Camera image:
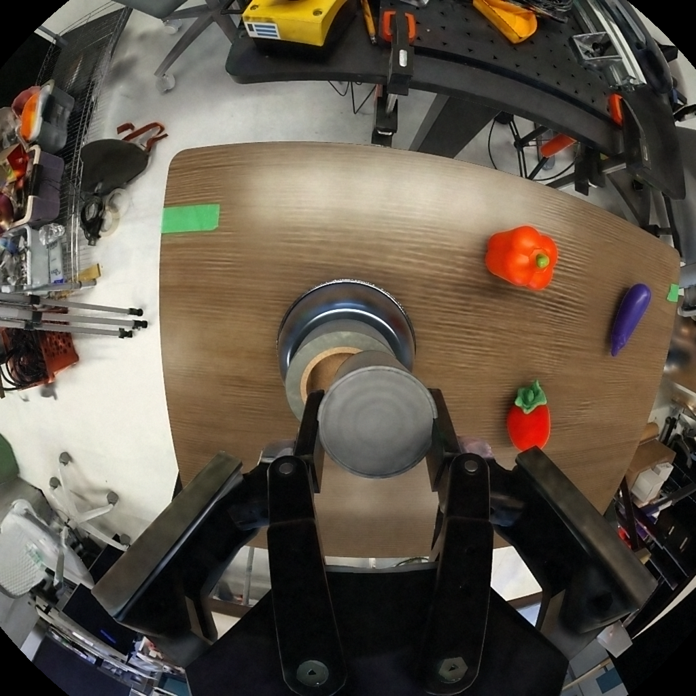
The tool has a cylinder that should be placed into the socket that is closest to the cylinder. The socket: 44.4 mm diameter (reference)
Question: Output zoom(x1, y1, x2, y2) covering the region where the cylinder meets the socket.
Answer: zoom(240, 290, 470, 520)
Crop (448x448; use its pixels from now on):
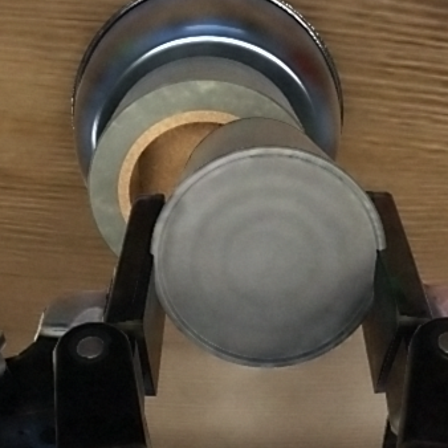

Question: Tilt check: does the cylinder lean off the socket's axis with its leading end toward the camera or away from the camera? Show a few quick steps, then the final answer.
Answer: If it were straight, the cylinder would be seen about 22° from end-on
It's seen about 12° from end-on
Its rear end leans 22 - 12 = 10° toward the camera, so its leading end points away from the camera
=> Away

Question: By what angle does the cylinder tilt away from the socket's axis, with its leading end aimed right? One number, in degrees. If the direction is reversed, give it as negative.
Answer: 1

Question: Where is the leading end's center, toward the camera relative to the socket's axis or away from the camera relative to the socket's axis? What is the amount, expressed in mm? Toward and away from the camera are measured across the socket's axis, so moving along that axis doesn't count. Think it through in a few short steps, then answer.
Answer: Leading end at [256, 192], socket at [204, 194]
Gap along the axis ≈ 6.5 mm
Pushed straight in, it lands at [254, 184]
Its miss has a component of 5.7 px toward the camera
Scale that way ≈ 3.17 px/mm
Offset = 5.7 / 3.17 = 1.8 mm
=> Toward, 1.8 mm

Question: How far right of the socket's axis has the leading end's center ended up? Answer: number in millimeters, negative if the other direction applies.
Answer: 15.0

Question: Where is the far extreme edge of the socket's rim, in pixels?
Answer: [211, 260]

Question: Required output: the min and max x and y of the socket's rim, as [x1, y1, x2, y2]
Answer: [129, 121, 279, 260]

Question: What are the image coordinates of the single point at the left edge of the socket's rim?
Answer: [129, 200]

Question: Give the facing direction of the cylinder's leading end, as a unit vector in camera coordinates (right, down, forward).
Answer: [0.04, -0.07, 1.00]

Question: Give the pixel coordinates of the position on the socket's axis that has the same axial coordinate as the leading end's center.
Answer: [204, 203]

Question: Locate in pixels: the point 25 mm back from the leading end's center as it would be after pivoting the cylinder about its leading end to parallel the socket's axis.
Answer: [264, 230]
